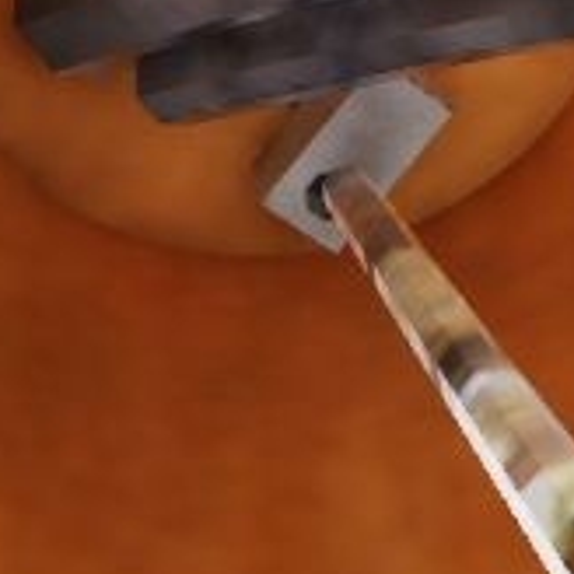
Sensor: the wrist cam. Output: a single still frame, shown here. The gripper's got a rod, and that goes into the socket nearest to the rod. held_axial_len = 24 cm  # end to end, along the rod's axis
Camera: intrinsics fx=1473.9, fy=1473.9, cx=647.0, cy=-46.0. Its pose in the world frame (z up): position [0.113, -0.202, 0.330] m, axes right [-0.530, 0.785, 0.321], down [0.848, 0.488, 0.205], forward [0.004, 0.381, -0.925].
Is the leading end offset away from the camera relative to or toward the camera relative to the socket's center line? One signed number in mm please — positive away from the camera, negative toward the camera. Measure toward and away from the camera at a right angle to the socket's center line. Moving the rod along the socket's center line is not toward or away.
-1.1
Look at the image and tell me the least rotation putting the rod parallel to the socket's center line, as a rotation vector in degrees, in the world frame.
[-3, 7, 0]
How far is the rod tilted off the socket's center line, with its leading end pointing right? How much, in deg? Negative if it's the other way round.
-4
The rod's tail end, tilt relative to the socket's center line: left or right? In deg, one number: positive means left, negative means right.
-4
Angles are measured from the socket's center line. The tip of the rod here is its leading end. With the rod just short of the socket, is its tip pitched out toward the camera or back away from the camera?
Back away from the camera
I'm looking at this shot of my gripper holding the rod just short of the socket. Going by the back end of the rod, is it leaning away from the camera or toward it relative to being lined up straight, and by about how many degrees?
Toward the camera, 7°
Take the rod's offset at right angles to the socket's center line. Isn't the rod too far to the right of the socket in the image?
Yes
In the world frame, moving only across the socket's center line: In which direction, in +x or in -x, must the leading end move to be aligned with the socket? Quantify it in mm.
+x, 3.2 mm
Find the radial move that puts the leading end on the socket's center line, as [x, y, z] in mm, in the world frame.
[3.2, -1.4, 0.0]
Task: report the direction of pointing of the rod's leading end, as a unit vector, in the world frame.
[0.12, 0.05, -0.99]
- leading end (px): [346, 188]
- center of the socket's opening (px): [331, 196]
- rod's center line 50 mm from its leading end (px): [389, 250]
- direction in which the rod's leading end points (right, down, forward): [-0.35, -0.07, 0.94]
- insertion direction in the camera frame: [-0.32, -0.21, 0.92]
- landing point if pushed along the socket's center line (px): [345, 185]
